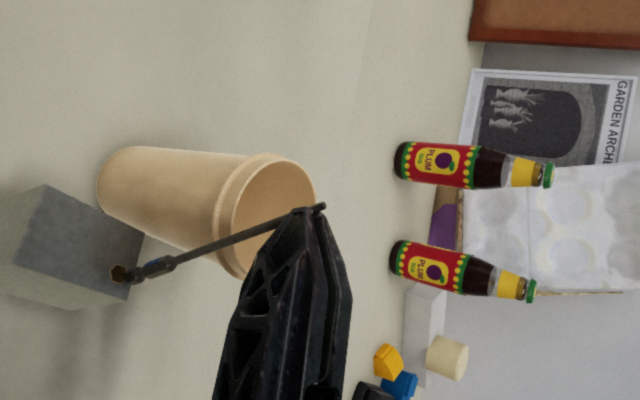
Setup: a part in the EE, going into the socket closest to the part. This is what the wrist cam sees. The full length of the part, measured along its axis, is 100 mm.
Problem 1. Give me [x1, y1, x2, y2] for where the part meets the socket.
[80, 220, 190, 330]
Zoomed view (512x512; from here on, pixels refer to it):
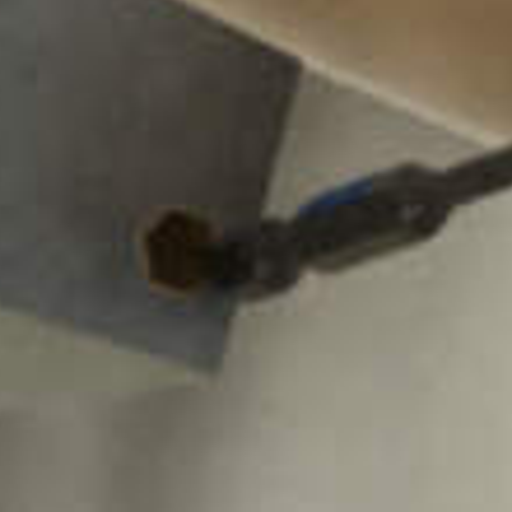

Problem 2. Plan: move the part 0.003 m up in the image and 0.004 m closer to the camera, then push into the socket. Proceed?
Not yet. Tilt the part's tail end 6° down in the image, pivoting on its leading end. Then make that move, and slide it straight in.

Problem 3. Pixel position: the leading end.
(234, 269)

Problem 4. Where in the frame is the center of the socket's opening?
(181, 251)

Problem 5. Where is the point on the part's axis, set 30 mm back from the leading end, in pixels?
(457, 185)

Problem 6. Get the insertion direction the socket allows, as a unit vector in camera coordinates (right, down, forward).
[-0.88, 0.22, 0.42]

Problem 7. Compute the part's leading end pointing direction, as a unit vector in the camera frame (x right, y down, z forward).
[-0.84, 0.32, 0.43]

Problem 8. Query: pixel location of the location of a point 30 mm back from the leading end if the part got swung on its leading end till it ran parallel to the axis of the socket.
(472, 222)

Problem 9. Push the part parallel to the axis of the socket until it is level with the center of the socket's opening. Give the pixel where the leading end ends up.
(223, 271)

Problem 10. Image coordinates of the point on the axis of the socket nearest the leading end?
(192, 248)
